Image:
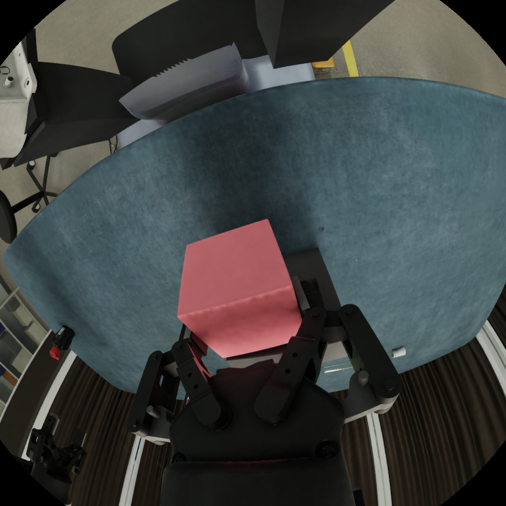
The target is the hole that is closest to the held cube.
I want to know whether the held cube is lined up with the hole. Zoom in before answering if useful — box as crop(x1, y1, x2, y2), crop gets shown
crop(160, 180, 390, 410)
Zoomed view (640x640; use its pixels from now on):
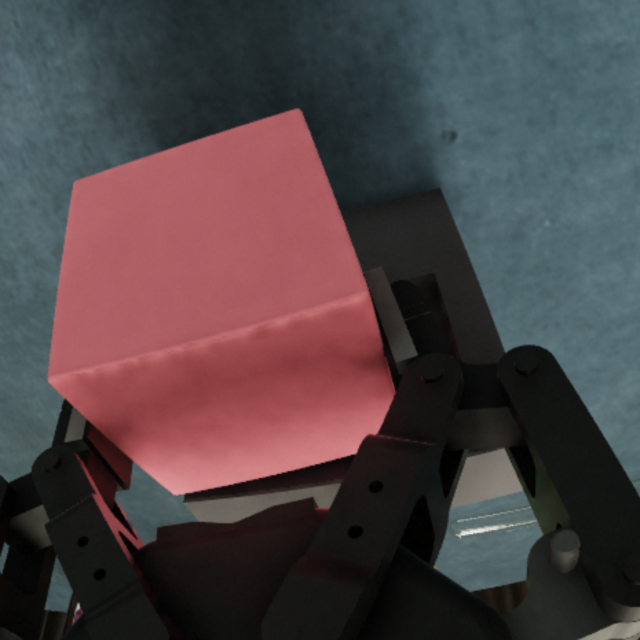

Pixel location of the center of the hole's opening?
(350,359)

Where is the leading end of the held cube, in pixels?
(270,376)

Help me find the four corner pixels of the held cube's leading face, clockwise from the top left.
(165,322), (351,269), (404,441), (173,497)

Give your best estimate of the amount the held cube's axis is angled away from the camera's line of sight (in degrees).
34

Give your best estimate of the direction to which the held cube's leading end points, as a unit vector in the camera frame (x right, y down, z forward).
[0.28, 0.71, 0.65]

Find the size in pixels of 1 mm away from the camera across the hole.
2.1

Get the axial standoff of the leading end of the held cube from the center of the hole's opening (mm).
9.4

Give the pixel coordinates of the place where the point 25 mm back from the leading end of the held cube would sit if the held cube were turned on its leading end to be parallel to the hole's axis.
(245,322)

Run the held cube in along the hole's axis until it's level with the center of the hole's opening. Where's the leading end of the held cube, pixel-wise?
(278,394)

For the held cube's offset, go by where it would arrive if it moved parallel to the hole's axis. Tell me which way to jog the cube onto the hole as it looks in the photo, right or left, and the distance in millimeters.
Right, 26.6 millimeters

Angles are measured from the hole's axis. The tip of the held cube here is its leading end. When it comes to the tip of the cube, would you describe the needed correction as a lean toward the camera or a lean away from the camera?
Toward

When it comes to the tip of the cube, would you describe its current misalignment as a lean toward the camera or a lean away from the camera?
Away

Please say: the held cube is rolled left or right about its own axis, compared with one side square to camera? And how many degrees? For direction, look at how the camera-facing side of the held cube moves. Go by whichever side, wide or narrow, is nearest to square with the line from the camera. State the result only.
16 degrees left

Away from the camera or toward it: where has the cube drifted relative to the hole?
Toward it

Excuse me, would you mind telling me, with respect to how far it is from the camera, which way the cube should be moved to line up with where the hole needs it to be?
Farther from the camera

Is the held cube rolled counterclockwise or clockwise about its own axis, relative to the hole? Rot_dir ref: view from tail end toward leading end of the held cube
Counterclockwise
